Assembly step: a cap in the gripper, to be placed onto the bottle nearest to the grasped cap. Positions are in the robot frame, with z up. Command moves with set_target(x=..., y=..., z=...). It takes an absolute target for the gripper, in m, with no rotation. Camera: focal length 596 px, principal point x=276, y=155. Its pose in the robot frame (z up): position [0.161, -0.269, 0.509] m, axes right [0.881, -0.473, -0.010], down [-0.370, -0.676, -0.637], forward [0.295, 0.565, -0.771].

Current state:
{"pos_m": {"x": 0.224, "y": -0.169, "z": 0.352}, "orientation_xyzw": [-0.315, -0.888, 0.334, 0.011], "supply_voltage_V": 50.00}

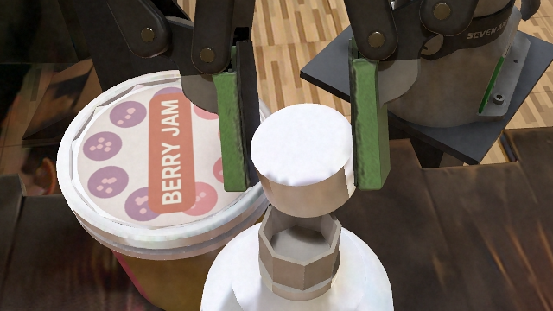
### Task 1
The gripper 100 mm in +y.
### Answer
set_target(x=0.224, y=-0.069, z=0.352)
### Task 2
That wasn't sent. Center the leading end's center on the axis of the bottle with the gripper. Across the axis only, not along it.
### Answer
set_target(x=0.213, y=-0.182, z=0.352)
